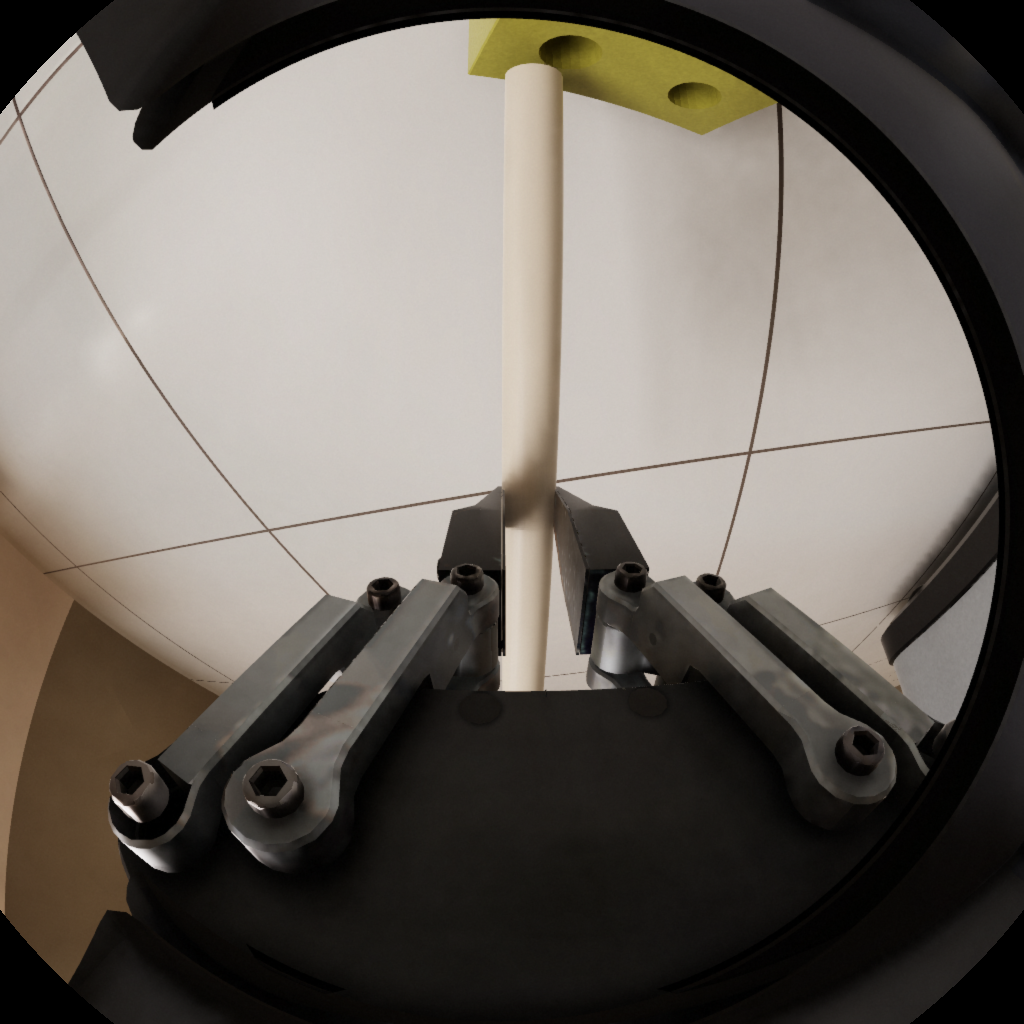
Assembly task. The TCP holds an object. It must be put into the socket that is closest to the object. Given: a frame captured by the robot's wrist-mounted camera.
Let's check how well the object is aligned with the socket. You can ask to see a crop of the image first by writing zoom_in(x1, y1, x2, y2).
zoom_in(420, 0, 650, 230)
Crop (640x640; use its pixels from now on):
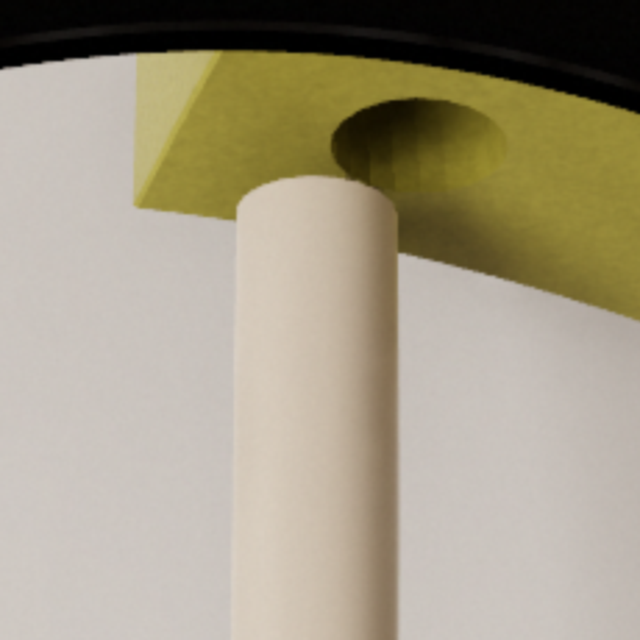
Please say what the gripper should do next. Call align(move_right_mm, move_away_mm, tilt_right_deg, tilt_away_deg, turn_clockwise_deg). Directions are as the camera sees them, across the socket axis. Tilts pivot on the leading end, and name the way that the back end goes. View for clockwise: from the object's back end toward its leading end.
align(10.5, -1.4, 2, -4, 0)
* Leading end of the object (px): (316,214)
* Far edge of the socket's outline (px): (418,192)
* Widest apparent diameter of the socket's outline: 177 px
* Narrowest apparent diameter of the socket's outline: 94 px
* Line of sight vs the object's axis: 58°
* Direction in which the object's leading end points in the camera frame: [0.01, -0.92, -0.40]
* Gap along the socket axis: 8.6 mm
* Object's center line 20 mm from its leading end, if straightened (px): (321,365)
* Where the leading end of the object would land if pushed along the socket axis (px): (314,156)
